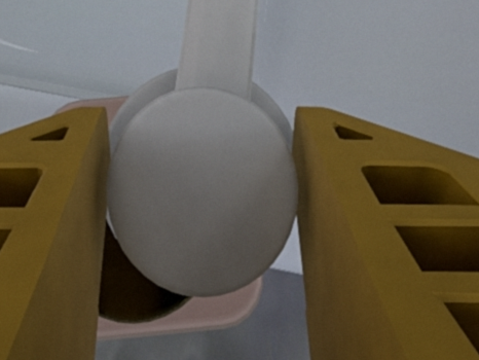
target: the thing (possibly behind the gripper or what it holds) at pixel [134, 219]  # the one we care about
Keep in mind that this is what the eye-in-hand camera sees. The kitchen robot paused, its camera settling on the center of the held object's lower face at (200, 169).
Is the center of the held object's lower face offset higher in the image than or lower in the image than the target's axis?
higher
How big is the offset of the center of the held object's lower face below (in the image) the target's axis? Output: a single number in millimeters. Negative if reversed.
-11.2
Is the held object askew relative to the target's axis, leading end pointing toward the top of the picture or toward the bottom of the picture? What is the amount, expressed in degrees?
up, 2°
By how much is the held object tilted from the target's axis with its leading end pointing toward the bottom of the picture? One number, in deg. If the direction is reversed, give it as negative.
-2
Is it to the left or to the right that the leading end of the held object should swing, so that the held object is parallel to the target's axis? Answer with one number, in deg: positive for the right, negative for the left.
0
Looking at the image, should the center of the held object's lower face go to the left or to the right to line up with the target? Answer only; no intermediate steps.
left
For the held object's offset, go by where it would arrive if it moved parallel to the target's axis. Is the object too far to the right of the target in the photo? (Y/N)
Y
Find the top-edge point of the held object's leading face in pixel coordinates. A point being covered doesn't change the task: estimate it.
(199, 65)
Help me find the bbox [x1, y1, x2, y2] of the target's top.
[47, 126, 223, 325]
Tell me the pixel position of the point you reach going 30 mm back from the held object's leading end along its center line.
(201, 181)
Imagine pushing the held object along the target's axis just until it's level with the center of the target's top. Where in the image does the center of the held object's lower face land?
(199, 166)
